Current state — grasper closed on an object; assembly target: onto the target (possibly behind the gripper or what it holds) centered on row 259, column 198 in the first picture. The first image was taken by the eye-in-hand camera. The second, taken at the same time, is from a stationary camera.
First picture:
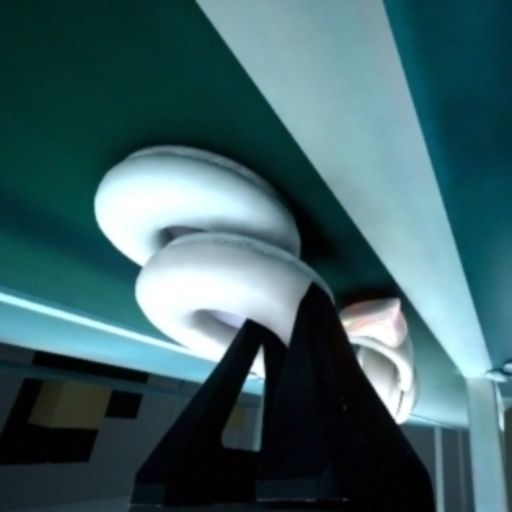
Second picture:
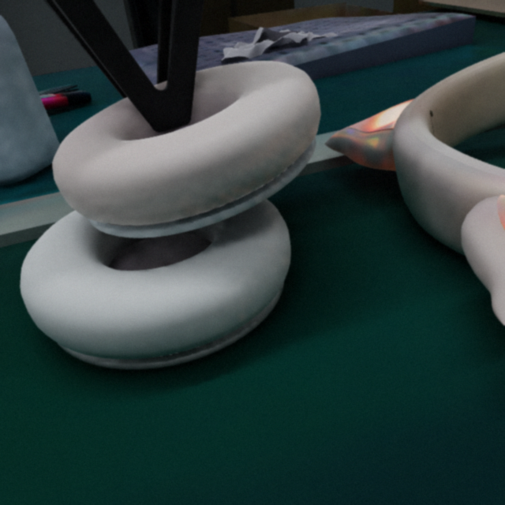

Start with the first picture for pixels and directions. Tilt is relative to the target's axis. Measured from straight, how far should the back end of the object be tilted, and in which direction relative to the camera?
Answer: 7°, away from the camera
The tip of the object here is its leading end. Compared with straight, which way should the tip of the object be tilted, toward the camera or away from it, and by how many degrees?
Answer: Toward the camera, 7°
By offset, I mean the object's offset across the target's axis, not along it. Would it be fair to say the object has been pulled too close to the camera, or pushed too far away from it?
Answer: pushed
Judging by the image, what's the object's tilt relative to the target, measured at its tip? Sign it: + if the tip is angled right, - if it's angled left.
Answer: 7°
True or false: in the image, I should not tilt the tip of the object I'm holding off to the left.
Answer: False
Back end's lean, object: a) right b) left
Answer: b
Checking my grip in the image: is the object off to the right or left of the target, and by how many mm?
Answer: Right, 28 mm
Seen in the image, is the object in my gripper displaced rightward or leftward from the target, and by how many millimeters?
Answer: Rightward, 28 mm
